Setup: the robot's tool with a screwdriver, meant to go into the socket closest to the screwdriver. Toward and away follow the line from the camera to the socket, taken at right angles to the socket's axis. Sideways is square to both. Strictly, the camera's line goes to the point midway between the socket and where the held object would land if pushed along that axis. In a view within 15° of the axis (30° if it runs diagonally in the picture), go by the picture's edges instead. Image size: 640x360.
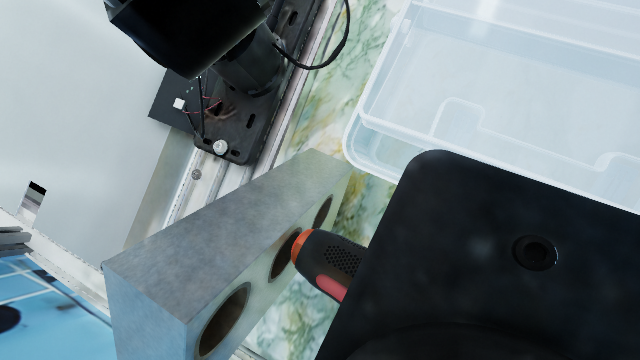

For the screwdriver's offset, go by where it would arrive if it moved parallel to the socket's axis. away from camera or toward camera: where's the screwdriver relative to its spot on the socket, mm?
toward camera, 13.9 mm
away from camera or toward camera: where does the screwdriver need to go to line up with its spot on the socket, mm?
away from camera, 13.9 mm
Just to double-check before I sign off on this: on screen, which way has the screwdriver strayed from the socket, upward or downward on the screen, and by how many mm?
Upward, 8.4 mm
